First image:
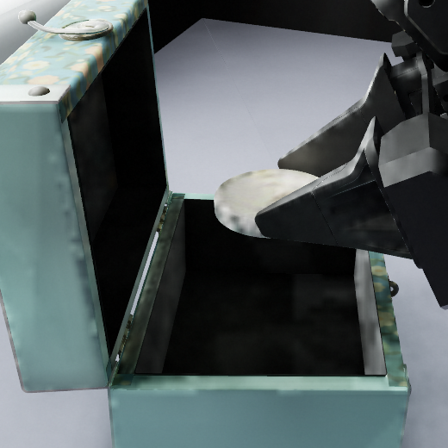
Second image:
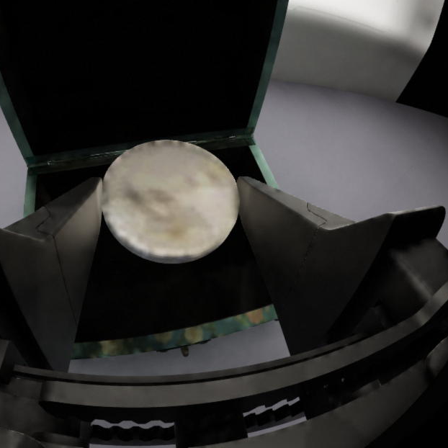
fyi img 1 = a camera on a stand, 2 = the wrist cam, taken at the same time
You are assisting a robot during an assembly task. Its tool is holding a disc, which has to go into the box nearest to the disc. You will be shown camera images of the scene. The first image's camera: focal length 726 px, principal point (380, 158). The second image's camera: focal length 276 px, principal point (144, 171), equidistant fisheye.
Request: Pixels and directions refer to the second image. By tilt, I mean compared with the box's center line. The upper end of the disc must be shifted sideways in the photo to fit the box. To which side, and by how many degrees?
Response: Left, 2°
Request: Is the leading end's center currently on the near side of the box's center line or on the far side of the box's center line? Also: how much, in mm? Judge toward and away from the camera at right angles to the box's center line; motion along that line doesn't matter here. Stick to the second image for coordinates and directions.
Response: near side, 0.7 mm
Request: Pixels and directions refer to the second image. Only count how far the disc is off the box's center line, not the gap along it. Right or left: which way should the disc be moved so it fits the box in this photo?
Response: left
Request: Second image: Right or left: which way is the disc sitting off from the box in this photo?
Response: right
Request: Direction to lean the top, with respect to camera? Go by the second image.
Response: Toward the camera.
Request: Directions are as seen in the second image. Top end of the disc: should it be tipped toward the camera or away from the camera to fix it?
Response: toward
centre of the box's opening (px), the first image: (269, 273)
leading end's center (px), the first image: (274, 209)
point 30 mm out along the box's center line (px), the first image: (271, 222)
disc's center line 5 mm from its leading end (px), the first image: (274, 200)
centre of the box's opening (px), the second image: (162, 233)
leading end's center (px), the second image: (169, 201)
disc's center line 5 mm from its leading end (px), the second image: (170, 194)
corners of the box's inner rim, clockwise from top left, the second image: (37, 174), (248, 145), (308, 290), (36, 344)
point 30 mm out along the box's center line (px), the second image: (165, 206)
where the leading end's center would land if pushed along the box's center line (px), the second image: (165, 234)
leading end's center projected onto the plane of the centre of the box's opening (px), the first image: (272, 271)
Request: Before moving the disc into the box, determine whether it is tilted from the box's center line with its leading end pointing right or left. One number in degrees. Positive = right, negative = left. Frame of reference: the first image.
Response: 2
